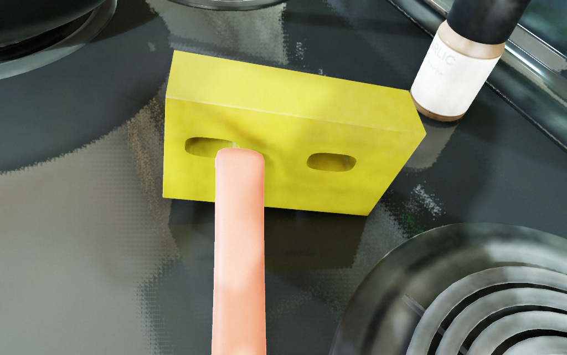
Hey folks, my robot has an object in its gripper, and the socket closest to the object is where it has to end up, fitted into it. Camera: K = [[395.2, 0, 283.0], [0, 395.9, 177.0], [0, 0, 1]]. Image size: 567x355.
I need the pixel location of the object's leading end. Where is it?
(240, 151)

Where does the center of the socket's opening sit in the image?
(212, 148)

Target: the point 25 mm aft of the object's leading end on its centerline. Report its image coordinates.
(239, 197)

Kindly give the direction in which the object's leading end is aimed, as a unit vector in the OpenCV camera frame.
[-0.07, -0.73, 0.68]

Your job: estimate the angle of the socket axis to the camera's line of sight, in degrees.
46

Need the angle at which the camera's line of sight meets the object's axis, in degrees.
43

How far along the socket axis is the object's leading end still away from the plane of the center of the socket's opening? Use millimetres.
6 mm

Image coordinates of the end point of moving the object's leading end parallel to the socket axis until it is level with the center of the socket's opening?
(240, 142)

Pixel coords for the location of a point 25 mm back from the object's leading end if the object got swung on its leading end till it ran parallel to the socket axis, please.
(240, 199)

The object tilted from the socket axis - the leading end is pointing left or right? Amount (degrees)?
0°

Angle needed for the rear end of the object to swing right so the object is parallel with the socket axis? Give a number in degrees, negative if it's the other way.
0

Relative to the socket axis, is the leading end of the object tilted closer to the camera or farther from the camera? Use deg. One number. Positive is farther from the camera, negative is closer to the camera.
+3

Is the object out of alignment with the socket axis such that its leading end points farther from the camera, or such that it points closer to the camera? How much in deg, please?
3° farther

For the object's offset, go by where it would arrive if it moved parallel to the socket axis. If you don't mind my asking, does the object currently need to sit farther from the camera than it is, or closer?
farther

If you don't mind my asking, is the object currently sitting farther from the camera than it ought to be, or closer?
closer
